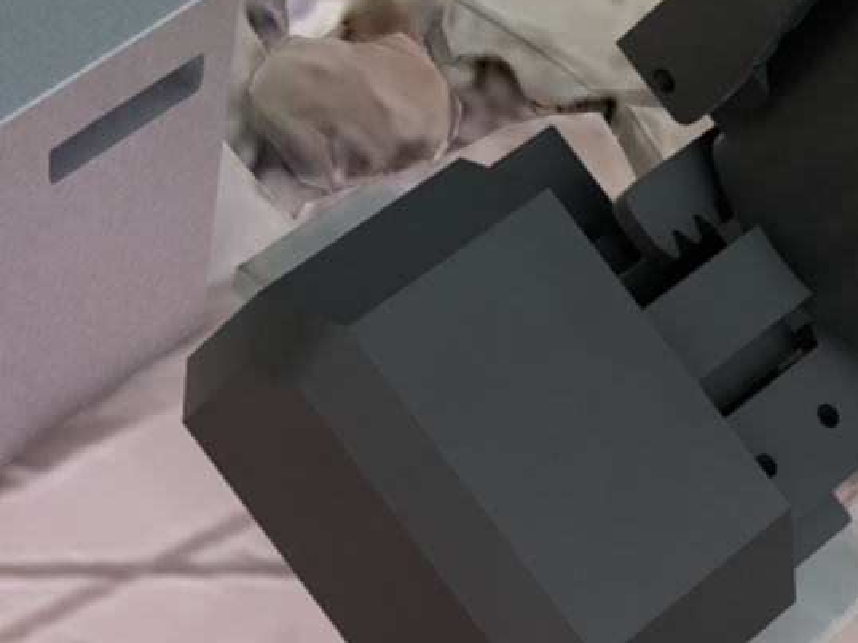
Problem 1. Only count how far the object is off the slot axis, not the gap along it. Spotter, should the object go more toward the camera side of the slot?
Yes

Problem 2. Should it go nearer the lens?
Yes

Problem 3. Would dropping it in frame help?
Yes

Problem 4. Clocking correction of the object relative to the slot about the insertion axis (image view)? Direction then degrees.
CCW 3 deg

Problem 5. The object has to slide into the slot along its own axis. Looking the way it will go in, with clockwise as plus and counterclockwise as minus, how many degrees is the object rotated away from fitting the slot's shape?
+3°

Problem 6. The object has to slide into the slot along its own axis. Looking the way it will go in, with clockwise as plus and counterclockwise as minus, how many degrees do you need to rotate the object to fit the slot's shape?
-3°
